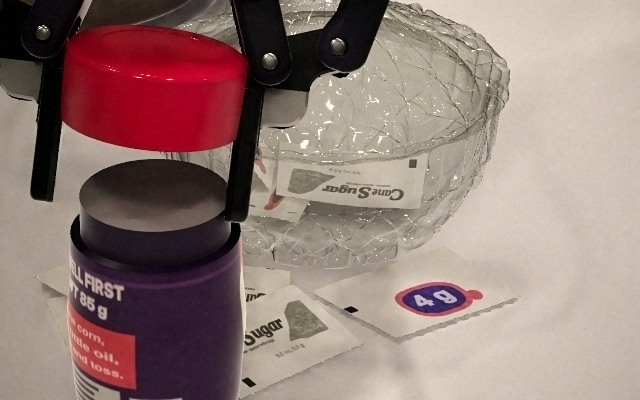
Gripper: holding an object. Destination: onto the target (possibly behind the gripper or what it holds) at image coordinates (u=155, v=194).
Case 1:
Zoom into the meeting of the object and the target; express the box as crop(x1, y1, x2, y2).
crop(0, 10, 310, 320)
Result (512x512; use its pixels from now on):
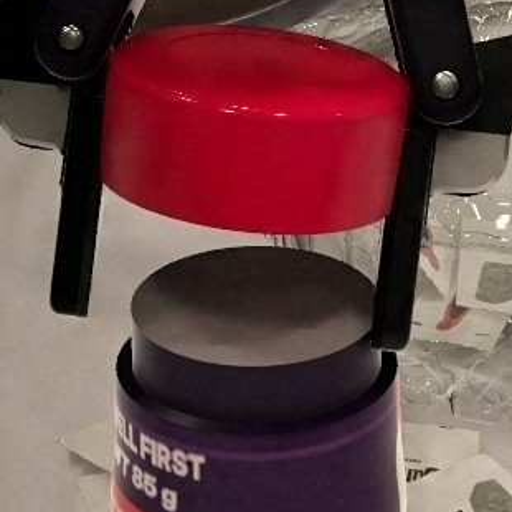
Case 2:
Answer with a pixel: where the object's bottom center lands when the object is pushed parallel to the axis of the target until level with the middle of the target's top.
[249, 288]
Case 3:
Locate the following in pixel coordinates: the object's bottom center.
[247, 184]
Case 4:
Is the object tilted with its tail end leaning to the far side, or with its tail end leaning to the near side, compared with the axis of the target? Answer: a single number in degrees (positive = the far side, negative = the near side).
+9
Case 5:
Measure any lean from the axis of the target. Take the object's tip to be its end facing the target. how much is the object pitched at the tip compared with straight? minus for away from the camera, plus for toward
+9°
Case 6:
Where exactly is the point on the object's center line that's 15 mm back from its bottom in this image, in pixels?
[257, 98]
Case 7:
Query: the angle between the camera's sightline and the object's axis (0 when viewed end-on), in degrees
72°
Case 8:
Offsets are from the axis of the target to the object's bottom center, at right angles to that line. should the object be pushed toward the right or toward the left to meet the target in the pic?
toward the right
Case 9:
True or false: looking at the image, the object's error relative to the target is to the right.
False
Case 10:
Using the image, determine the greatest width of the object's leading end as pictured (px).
304 px
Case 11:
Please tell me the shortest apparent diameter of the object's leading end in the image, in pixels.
94 px
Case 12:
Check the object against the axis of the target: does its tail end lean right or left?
Right
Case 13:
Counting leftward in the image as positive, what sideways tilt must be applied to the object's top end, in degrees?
7°
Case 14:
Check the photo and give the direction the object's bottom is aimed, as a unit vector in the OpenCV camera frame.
[-0.13, 0.93, 0.33]
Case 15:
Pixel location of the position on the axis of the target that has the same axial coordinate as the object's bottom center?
[254, 200]
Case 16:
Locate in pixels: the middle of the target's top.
[256, 304]
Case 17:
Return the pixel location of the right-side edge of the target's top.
[382, 302]
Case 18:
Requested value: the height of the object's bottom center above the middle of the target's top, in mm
19.7 mm
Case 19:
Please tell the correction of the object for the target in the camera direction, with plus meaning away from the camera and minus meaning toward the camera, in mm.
-5.8 mm
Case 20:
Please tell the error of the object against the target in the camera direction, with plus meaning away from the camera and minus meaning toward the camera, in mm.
+5.8 mm
